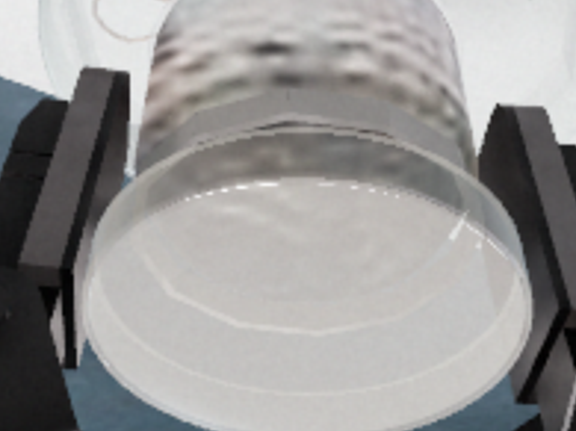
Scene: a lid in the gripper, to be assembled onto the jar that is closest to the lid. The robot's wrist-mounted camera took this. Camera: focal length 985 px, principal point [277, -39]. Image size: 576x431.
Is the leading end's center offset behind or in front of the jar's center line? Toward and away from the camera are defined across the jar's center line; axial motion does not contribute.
in front

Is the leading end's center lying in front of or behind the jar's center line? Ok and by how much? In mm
4 mm in front

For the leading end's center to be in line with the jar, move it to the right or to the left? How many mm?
0 mm

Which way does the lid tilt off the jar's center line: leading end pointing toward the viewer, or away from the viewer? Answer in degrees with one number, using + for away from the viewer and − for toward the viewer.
+1

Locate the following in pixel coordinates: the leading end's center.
[305, 278]

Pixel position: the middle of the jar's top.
[305, 236]

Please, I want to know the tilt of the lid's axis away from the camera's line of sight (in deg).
54

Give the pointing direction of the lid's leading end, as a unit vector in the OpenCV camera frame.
[0.02, -0.59, 0.81]

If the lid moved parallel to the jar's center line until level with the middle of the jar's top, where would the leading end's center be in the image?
[305, 217]

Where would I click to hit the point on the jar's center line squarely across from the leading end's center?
[305, 297]
